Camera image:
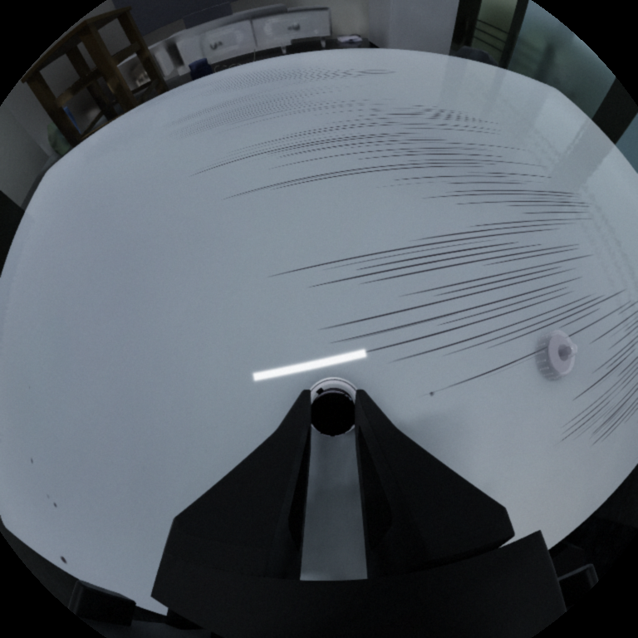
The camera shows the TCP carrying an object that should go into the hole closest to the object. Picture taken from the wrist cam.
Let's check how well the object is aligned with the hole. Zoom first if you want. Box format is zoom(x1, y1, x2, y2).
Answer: zoom(290, 350, 410, 470)
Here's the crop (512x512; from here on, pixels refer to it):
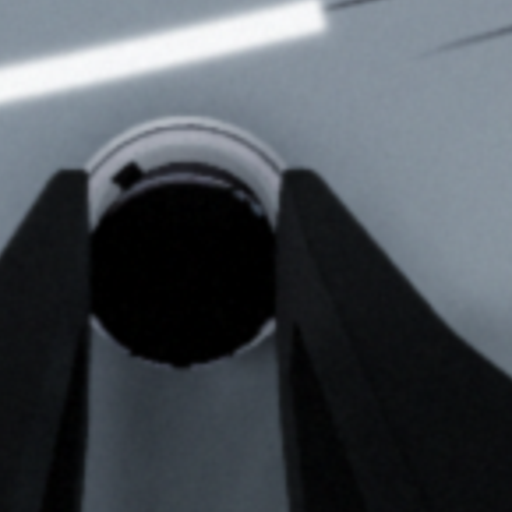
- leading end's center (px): [182, 268]
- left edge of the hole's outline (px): [83, 242]
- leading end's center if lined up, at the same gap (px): [183, 244]
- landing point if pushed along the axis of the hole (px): [184, 263]

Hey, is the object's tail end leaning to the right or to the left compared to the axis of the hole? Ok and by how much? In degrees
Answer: Unclear from this view: probably between 6° left and 23° right. I'd look again from closer, or from another side.

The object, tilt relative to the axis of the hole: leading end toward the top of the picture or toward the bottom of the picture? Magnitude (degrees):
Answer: Hard to tell from this view: probably between 18° up and 11° down. I'd look again from closer, or from another side.

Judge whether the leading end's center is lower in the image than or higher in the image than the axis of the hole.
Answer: lower

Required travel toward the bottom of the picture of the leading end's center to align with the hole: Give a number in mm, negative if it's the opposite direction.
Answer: -2.4
